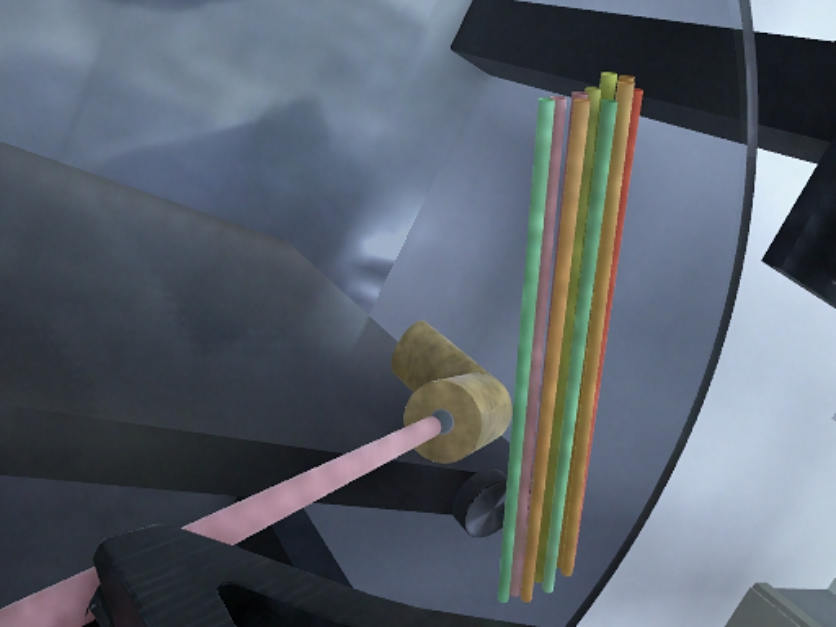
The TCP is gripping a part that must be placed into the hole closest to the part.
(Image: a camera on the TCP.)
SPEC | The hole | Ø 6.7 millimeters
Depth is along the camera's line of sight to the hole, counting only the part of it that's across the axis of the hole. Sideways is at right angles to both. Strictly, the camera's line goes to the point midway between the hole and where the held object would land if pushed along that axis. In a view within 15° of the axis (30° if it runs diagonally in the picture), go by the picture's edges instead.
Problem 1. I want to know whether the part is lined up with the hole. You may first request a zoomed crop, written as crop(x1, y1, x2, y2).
crop(370, 350, 540, 520)
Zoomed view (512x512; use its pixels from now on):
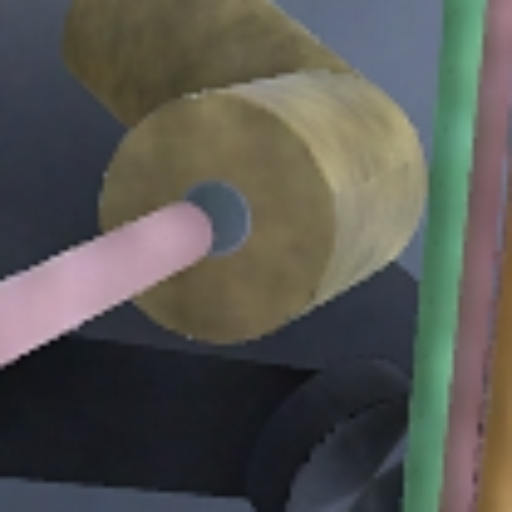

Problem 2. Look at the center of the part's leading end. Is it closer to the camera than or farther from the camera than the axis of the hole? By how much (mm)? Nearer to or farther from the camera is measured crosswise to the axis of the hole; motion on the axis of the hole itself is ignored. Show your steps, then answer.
Leading end at (183, 233), hole at (214, 218)
Gap along the axis ≈ 0.6 mm
Pushed straight in, it lands at (186, 232)
Its miss has a component of 31.3 px farther from the camera
Scale that way ≈ 9.68 px/mm
Offset = 31.3 / 9.68 = 3.2 mm
Final answer: 3.2 mm farther
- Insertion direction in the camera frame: [0.34, 0.02, 0.94]
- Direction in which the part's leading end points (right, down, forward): [0.35, -0.02, 0.94]
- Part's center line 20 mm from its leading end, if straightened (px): (110, 261)
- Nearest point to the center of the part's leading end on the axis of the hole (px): (212, 219)
